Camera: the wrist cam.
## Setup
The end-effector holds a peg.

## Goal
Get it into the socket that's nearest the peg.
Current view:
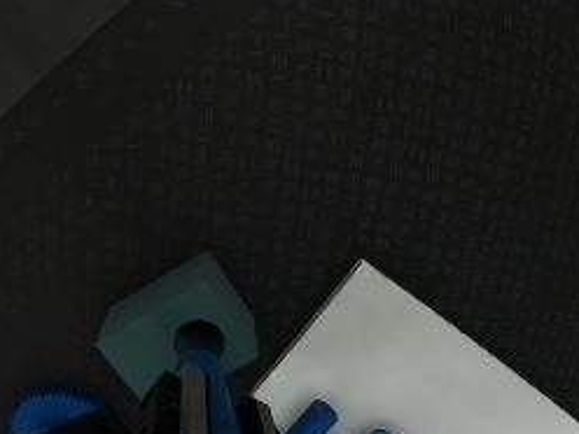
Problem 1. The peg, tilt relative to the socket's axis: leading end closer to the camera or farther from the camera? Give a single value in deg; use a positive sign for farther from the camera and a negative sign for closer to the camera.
+7
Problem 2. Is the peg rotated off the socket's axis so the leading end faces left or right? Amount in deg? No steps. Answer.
7 degrees left
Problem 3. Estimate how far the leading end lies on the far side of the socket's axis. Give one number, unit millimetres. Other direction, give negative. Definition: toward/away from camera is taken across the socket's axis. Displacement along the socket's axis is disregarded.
+3.9
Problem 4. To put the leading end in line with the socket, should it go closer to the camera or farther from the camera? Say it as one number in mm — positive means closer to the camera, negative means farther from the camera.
+3.9
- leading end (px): [197, 368]
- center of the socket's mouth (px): [199, 343]
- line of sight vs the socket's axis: 29 degrees
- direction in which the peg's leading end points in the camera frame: [-0.12, -0.19, 0.97]
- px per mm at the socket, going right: 2.7
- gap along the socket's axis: 11.8 mm
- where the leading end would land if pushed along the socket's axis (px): [199, 352]
